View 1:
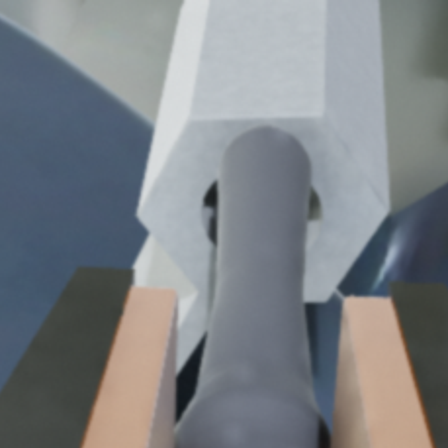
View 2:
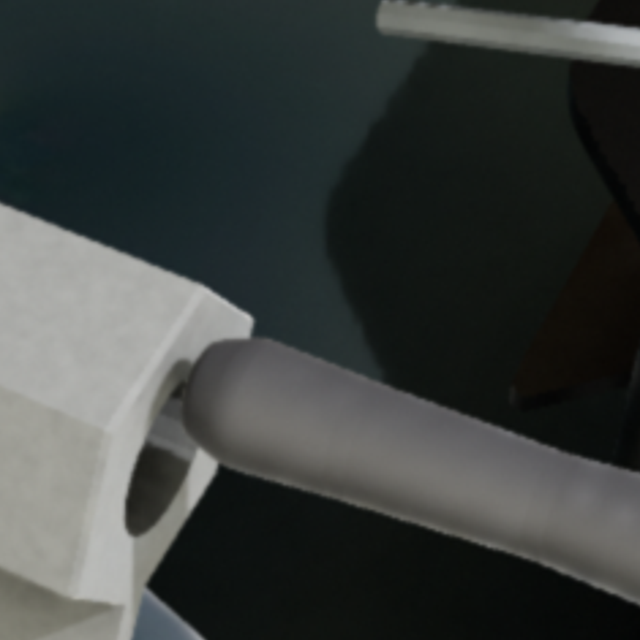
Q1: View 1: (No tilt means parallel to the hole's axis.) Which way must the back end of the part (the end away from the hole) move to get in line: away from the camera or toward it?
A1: Away from the camera
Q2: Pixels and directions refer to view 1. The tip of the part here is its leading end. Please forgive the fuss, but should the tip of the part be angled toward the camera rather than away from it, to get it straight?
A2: Yes
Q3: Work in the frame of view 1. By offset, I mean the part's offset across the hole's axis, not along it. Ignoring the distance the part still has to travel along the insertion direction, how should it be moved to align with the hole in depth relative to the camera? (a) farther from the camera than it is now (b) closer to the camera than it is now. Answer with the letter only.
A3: a
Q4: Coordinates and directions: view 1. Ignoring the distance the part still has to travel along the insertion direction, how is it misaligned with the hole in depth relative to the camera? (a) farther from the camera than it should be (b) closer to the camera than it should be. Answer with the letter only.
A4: b
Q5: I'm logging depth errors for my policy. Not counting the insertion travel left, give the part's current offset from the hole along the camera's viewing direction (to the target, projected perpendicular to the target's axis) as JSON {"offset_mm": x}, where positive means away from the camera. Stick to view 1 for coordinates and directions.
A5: {"offset_mm": -9}
